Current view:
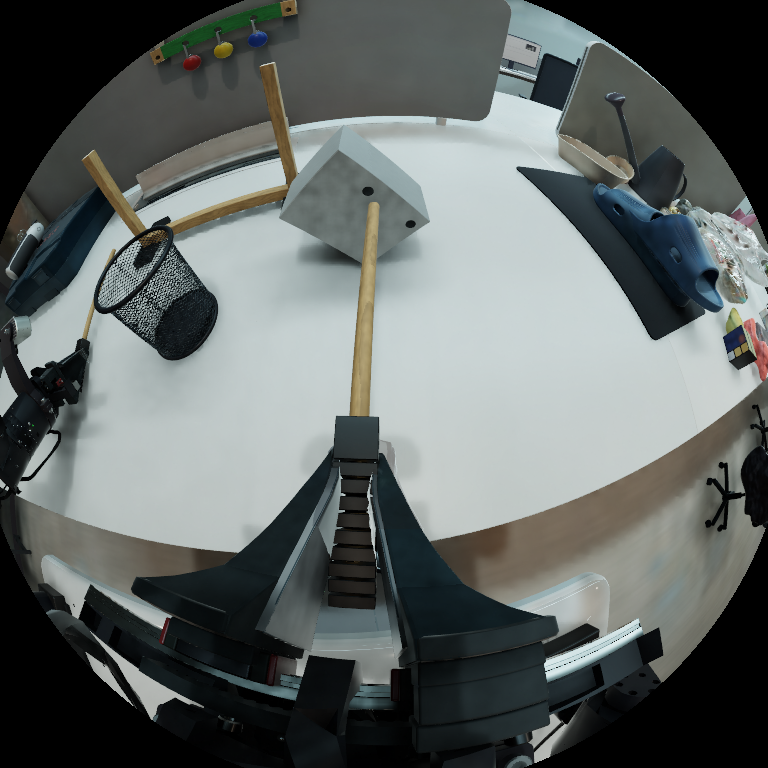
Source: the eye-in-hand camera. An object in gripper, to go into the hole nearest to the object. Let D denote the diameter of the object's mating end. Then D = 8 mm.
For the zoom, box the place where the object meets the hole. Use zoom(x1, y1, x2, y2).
zoom(310, 160, 410, 260)
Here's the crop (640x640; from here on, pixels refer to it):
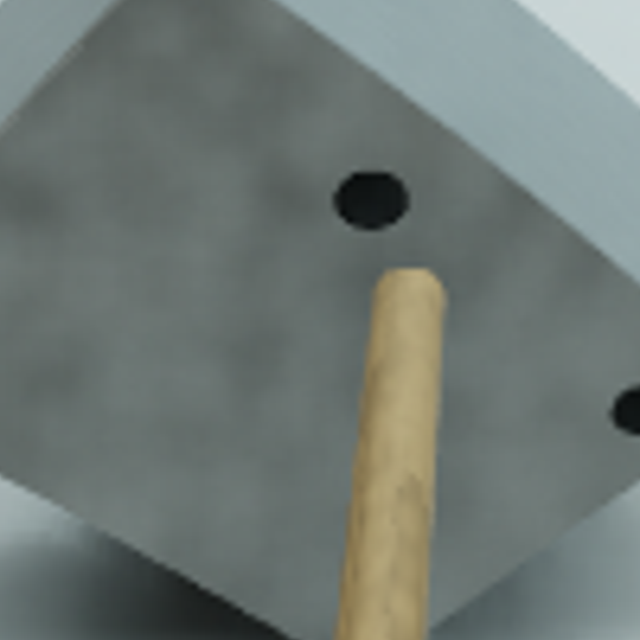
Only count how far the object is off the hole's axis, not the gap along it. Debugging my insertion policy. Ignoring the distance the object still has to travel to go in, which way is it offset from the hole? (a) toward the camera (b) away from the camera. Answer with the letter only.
b
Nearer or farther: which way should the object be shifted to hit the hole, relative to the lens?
Nearer
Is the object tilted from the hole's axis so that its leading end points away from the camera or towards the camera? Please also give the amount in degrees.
5 degrees away
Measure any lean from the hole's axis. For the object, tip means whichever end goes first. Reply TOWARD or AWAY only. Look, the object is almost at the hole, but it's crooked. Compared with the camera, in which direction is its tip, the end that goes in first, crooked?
AWAY
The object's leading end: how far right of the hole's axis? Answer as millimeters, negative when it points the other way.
4
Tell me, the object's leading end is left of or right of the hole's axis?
right
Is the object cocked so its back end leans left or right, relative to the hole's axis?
left
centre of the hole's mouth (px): (371, 200)
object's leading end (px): (409, 292)
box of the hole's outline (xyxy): [334, 170, 408, 229]
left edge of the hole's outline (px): (333, 202)
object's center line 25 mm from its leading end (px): (399, 407)
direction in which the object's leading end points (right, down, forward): [0.02, -0.91, 0.41]
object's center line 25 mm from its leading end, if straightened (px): (415, 422)
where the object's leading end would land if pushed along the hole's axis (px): (406, 216)
